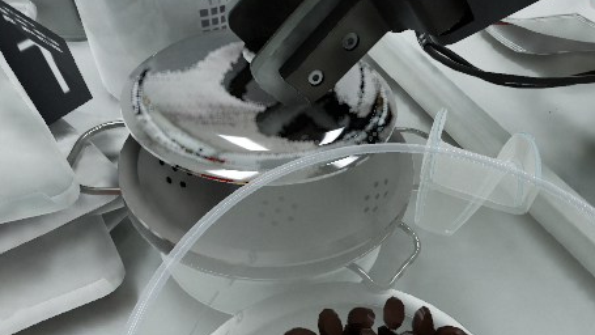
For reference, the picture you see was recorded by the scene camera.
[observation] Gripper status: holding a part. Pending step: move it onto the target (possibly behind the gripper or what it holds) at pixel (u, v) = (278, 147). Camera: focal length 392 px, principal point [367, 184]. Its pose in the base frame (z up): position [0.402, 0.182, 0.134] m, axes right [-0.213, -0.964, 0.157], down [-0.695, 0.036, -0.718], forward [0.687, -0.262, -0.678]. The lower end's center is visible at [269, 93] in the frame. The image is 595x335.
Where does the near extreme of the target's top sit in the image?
[280, 266]
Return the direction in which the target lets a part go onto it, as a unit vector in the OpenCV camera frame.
[-0.16, 0.72, 0.68]
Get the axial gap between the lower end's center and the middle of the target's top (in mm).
10.2
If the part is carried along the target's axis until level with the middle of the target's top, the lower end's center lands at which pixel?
[269, 116]
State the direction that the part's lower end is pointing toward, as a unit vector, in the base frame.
[0.02, -0.01, -1.00]
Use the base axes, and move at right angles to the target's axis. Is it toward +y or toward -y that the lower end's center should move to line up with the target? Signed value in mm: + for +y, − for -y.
-2.2
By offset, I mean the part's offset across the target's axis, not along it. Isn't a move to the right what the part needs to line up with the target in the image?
Yes
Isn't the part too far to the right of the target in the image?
No
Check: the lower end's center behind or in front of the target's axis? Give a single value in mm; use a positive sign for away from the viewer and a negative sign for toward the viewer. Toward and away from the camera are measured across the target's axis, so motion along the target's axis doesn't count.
19.6
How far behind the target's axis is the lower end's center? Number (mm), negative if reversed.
19.6
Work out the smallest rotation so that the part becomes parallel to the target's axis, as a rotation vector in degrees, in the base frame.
[0, 1, 0]
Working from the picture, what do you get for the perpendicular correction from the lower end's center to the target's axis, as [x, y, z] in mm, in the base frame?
[-19.7, -2.2, 0.0]
